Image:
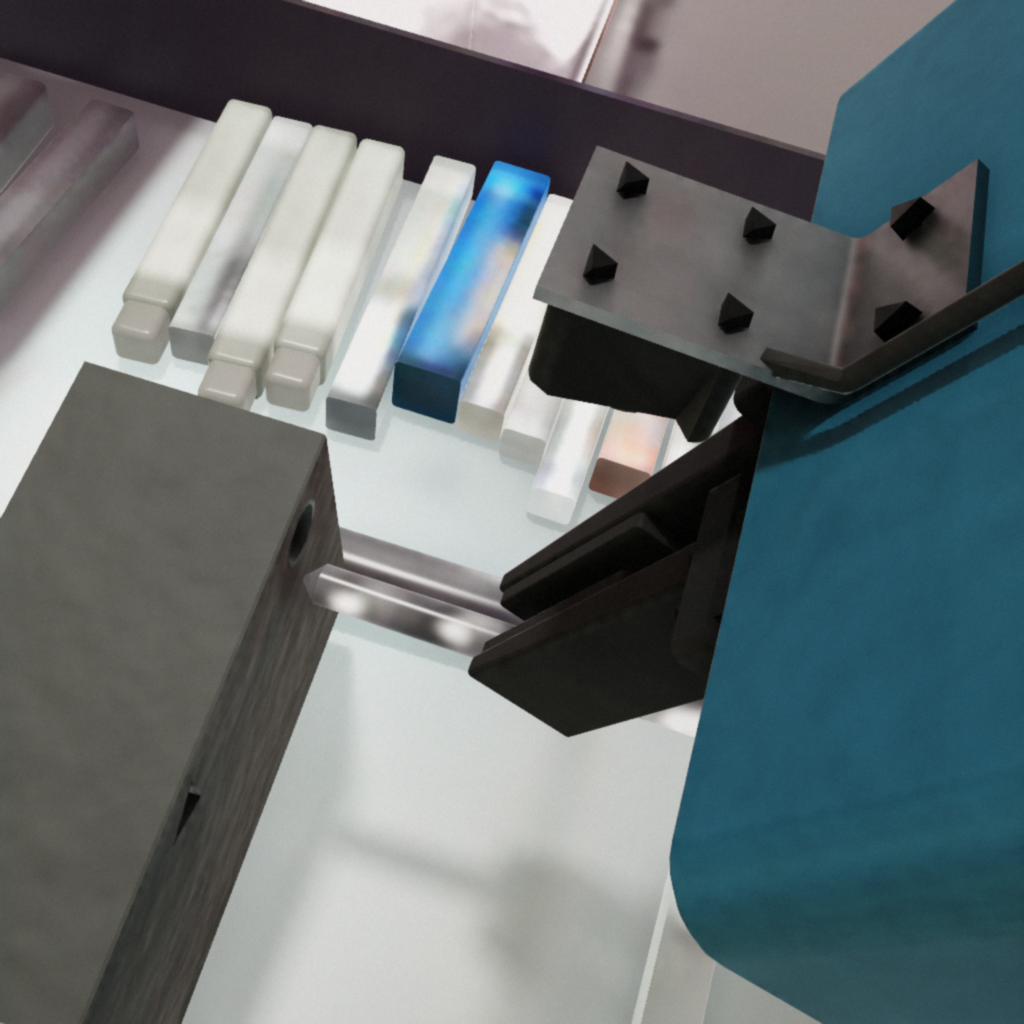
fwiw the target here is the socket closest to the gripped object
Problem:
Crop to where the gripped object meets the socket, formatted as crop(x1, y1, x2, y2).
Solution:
crop(240, 450, 510, 720)
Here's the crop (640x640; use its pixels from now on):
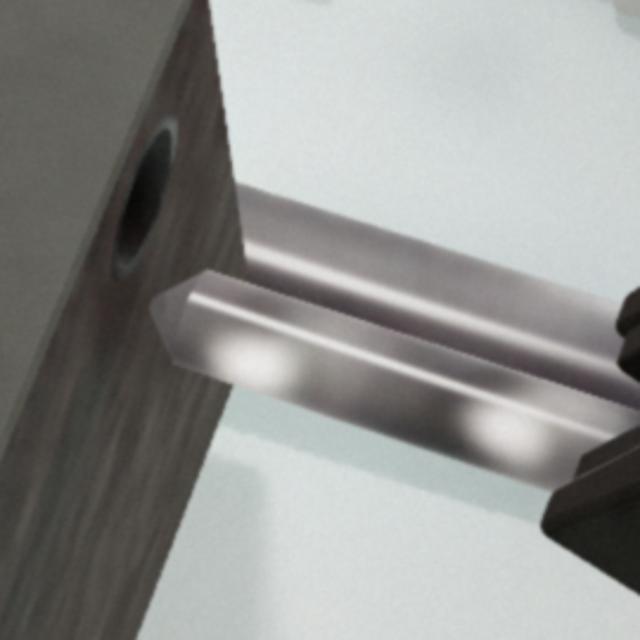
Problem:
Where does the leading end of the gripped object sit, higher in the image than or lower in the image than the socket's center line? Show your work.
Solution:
Leading end at (151, 303), socket at (145, 197)
Gap along the axis ≈ 1.9 mm
Pushed straight in, it lands at (129, 296)
Its miss has a component of 99.3 px toward the bottom of the picture
Scale that way ≈ 12.78 px/mm
Offset = 99.3 / 12.78 = 7.8 mm
So: lower
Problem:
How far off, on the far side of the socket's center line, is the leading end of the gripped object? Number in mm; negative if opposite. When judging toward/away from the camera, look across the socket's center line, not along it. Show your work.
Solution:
Leading end at (151, 303), socket at (145, 197)
Gap along the axis ≈ 1.9 mm
Pushed straight in, it lands at (129, 296)
Its miss has a component of 15.5 px to the far side
Scale that way ≈ 2.66 px/mm
Offset = 15.5 / 2.66 = 5.8 mm
So: 5.8
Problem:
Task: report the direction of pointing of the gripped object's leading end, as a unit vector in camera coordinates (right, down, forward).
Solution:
[-0.95, -0.31, 0.06]
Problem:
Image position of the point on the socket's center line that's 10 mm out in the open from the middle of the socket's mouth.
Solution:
(267, 235)
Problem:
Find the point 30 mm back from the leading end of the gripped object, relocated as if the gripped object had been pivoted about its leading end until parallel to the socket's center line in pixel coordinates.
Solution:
(511, 415)
